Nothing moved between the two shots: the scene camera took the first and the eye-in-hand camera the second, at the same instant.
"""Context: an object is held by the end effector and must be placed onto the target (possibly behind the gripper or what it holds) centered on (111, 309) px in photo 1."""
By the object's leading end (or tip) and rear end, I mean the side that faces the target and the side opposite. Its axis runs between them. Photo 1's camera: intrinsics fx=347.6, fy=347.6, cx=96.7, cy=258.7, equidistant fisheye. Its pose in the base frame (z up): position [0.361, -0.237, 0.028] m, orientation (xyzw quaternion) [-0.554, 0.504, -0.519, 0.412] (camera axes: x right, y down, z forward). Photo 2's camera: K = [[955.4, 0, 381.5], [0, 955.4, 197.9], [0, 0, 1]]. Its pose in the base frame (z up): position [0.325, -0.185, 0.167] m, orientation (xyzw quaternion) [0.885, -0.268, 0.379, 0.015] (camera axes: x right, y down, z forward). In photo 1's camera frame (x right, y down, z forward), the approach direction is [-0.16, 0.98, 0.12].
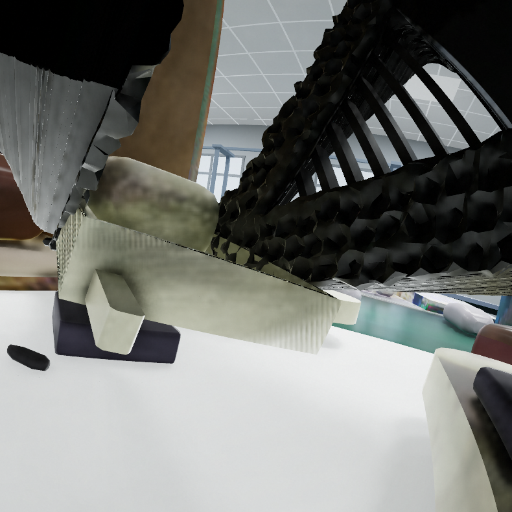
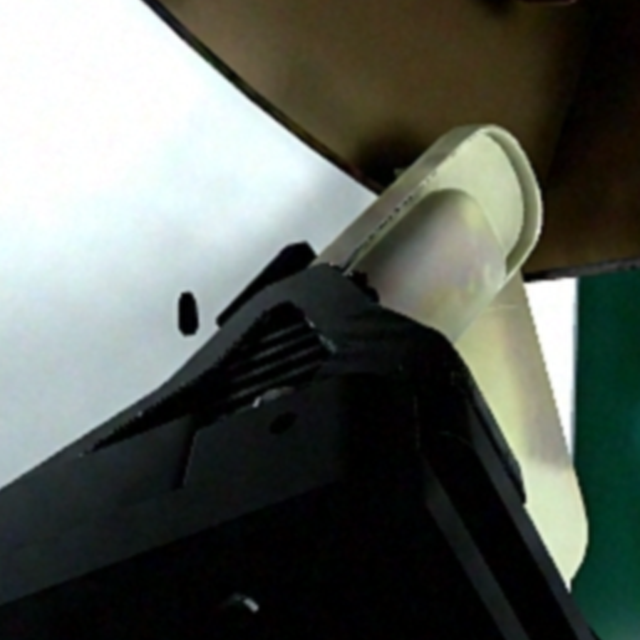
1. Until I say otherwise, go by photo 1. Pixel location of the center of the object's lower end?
(127, 237)
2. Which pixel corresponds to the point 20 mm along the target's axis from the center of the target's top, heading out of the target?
(126, 223)
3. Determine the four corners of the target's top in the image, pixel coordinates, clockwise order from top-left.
(54, 289), (147, 300), (184, 334), (58, 322)
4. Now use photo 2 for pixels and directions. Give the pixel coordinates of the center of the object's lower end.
(358, 319)
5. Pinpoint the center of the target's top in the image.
(304, 323)
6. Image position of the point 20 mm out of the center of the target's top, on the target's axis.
(367, 314)
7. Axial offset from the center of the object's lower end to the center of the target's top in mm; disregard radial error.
16.9 mm
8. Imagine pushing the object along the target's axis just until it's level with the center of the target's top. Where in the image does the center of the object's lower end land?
(305, 326)
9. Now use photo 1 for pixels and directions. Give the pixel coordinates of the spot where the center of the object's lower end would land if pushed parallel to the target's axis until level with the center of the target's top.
(114, 310)
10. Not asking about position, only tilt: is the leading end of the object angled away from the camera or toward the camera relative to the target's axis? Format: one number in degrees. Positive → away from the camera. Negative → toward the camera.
5.9
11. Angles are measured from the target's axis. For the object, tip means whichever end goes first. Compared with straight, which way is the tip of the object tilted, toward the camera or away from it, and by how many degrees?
Away from the camera, 5.9°
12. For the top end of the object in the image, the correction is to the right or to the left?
left
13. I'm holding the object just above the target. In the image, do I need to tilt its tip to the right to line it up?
Yes
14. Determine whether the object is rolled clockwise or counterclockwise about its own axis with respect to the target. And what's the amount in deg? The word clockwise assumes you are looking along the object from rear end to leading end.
0.6° counterclockwise
